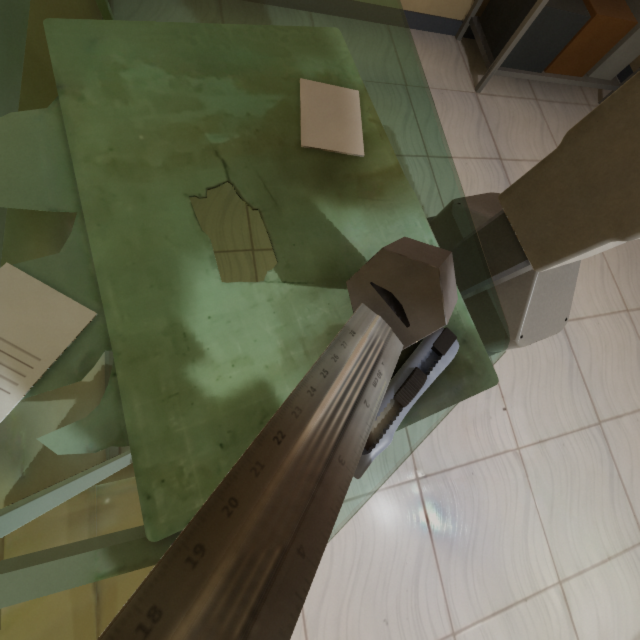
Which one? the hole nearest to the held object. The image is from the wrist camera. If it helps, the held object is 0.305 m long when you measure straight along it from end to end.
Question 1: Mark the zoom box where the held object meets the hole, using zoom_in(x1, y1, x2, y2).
zoom_in(190, 230, 520, 560)
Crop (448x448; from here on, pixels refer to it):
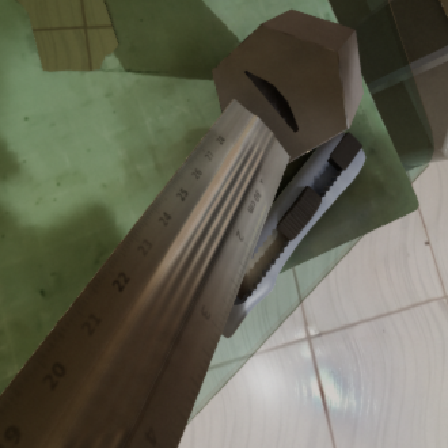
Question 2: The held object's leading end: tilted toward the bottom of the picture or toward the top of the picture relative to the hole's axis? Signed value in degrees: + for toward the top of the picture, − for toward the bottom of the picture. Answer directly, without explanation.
4
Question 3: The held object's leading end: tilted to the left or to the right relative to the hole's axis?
Left
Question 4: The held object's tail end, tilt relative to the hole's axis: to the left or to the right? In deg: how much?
Right, 5°
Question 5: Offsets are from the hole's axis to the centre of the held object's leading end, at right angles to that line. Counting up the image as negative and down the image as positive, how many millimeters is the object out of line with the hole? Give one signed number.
+2 mm
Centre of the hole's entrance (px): x=275, y=97
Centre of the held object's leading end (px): x=263, y=127
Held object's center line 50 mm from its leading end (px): x=217, y=210
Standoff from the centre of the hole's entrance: 28 mm
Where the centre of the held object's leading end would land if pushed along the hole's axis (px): x=284, y=103
